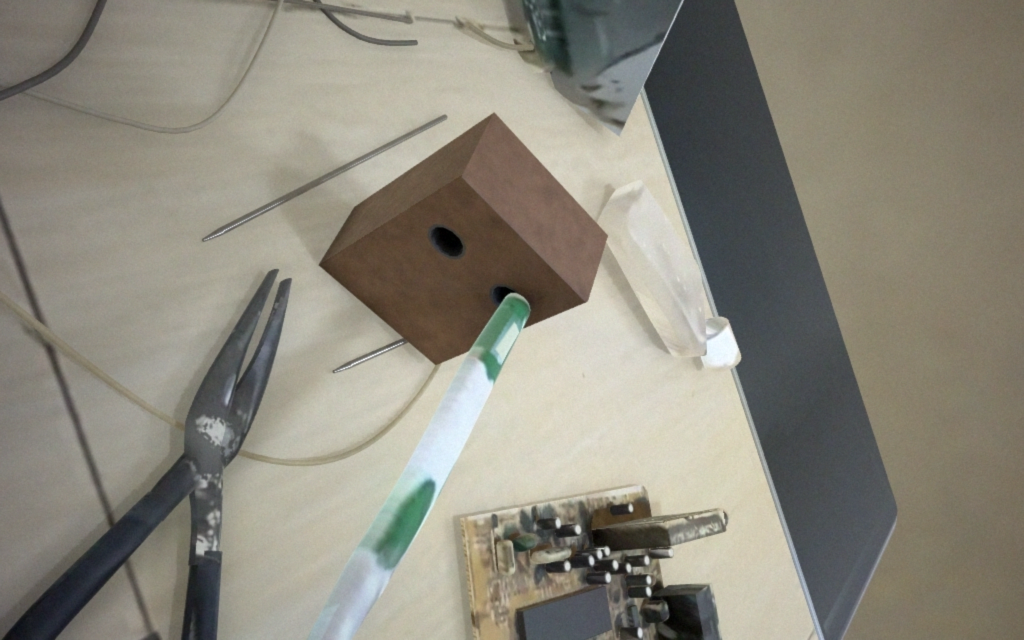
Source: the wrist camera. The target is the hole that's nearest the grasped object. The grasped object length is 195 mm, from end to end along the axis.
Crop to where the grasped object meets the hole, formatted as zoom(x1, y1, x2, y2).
zoom(440, 240, 600, 400)
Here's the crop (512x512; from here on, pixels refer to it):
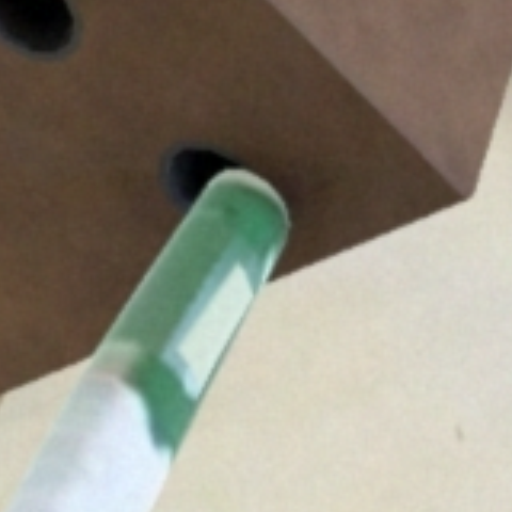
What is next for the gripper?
Swing the grasped object's back end 6° right and 10° farther from the camera, pivoting on its leading end. Move the grasped object 4.1 mm left and 1.4 mm farther from the camera. Then push it straight in.
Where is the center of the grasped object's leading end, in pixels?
[248, 211]
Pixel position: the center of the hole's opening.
[215, 191]
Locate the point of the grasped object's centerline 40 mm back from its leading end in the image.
[118, 441]
